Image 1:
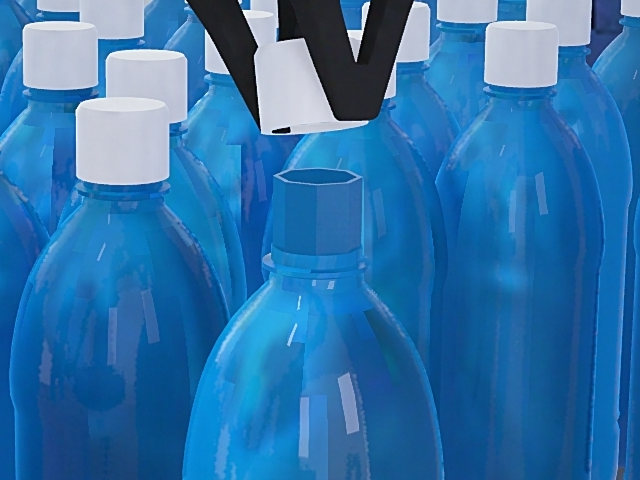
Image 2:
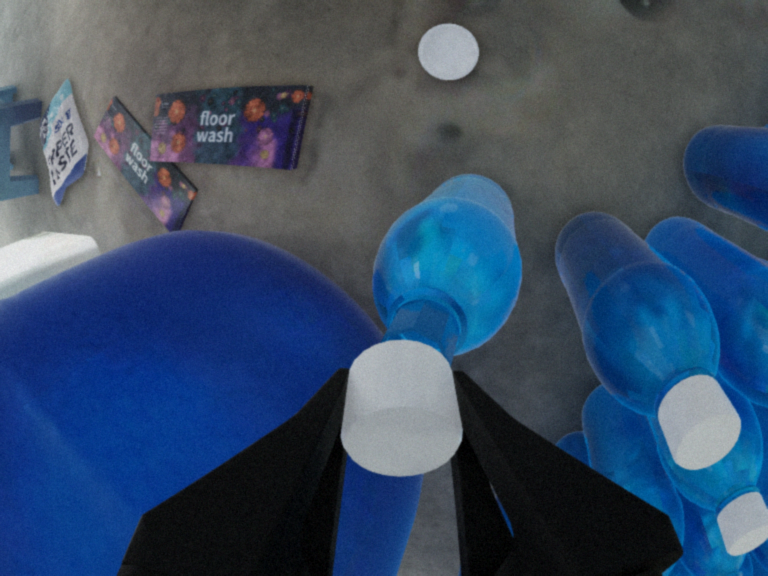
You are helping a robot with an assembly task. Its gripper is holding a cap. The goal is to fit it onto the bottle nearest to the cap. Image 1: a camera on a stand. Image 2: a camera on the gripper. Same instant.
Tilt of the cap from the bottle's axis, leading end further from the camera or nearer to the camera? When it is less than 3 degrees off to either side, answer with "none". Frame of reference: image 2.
none
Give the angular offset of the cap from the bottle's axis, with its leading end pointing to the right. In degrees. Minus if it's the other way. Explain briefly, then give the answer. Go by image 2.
Leading end at (400,381)
20 mm back along its center line: (401,433)
If it were straight, that would be at (380,425)
The difference has a component of 22.5 px to the right
At about 3.92 px/mm, that's 22.5 / 3.92 = 5.7 mm
Its rear end leans asin(5.7 / 20) = 17° that way, so its leading end points to the left
So: -17
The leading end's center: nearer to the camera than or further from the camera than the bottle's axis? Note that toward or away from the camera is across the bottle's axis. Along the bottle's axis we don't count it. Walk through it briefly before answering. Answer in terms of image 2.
Image 2: leading end at (400,381), bottle at (411,361)
Image 1: leading end at (314,127), bottle at (317,176)
Let g be the gap along the axis, d the offset away from image 2's camera, and s the offset to the right in image 2
s ≈ -0.8 mm
In image 2 it looks 6.9 mm out along the axis: 0.58 g + 0.82 d = 6.9
In image 1 it looks 13.7 mm out along the axis: 0.98 g + 0.09 d + 0.18 s = 13.7
Solving: g = 14.3 mm, d = -1.7 mm
So: nearer
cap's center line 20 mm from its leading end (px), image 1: (308,58)
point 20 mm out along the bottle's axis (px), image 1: (319,107)
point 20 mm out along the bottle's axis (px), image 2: (396,398)
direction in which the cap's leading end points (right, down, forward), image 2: [0.02, -0.48, 0.88]
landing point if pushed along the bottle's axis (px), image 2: (411,356)
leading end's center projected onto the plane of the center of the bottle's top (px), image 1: (314,177)
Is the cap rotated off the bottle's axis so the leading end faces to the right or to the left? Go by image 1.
right
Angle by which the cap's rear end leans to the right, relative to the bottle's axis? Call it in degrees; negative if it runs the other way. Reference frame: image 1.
-6
